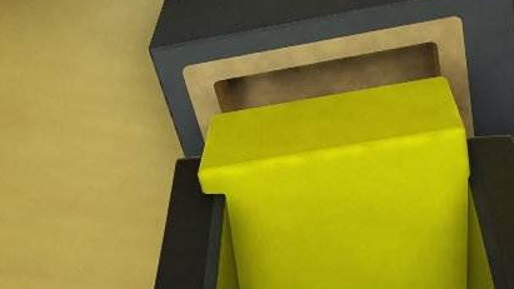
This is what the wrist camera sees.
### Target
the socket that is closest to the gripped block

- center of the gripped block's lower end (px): (343, 179)
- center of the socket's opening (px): (340, 141)
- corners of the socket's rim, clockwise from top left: (212, 81), (436, 40), (456, 195), (256, 229)
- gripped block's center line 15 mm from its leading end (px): (347, 235)
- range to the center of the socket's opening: 13.2 cm
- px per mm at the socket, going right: 6.7
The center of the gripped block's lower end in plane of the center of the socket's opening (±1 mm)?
no
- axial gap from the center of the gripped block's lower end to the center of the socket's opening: 11 mm
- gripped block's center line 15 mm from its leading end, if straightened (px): (347, 246)
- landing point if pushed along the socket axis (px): (340, 138)
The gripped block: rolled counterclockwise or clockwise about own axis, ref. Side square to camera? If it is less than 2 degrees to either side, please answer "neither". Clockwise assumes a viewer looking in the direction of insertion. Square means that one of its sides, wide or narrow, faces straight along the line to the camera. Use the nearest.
counterclockwise
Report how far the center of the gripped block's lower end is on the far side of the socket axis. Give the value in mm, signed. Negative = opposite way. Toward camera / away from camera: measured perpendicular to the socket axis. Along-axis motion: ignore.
-1
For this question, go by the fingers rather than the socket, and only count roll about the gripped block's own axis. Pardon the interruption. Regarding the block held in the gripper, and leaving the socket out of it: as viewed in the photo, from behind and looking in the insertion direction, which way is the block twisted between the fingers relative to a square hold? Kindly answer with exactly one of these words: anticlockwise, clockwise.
anticlockwise
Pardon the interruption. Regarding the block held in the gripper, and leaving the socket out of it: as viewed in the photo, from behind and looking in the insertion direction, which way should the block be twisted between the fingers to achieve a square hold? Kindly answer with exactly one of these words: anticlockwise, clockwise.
clockwise
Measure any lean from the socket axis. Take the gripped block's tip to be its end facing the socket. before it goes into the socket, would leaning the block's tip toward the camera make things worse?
no
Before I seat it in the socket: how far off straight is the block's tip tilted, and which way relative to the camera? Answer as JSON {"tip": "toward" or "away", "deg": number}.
{"tip": "away", "deg": 6}
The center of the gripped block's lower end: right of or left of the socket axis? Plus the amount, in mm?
0 mm
